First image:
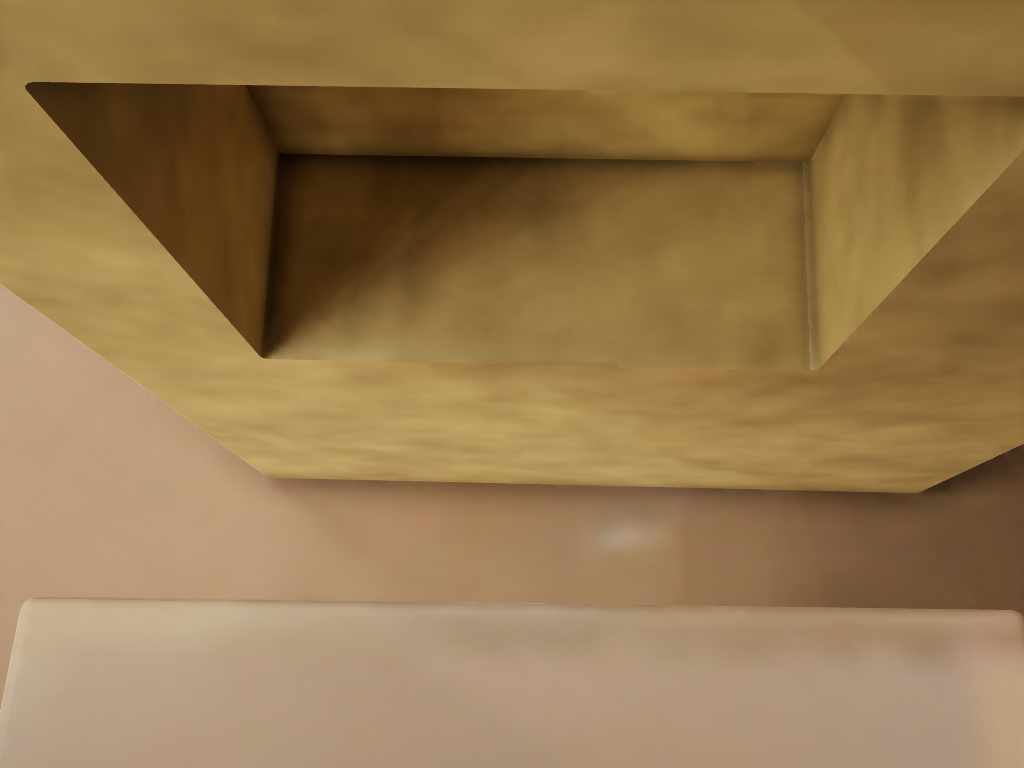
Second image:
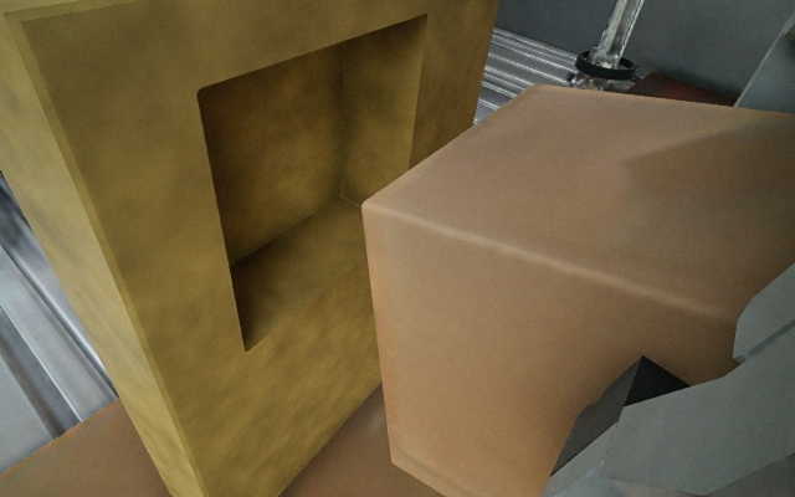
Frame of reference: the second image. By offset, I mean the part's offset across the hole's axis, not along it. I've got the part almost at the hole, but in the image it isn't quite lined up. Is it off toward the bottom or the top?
bottom
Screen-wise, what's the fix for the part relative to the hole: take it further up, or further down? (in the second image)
Take it further up on the screen.
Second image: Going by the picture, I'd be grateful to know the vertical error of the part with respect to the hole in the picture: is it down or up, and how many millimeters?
Down, 3 mm
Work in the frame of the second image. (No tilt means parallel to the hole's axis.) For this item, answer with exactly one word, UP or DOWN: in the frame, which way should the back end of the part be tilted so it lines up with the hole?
DOWN
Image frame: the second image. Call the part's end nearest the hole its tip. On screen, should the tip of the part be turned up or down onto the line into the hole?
up
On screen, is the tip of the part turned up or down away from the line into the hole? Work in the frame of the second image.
down
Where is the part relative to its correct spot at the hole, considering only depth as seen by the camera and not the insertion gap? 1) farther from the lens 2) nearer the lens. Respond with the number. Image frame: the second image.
1
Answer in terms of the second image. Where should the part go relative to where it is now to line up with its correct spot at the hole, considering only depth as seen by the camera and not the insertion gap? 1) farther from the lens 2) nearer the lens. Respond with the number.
2
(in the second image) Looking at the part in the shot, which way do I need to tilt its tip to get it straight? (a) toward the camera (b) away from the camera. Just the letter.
a
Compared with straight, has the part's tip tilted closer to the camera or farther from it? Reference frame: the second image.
Farther from the camera.
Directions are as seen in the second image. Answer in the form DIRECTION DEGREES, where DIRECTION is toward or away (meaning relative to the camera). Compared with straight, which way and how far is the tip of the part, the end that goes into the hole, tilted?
away 7
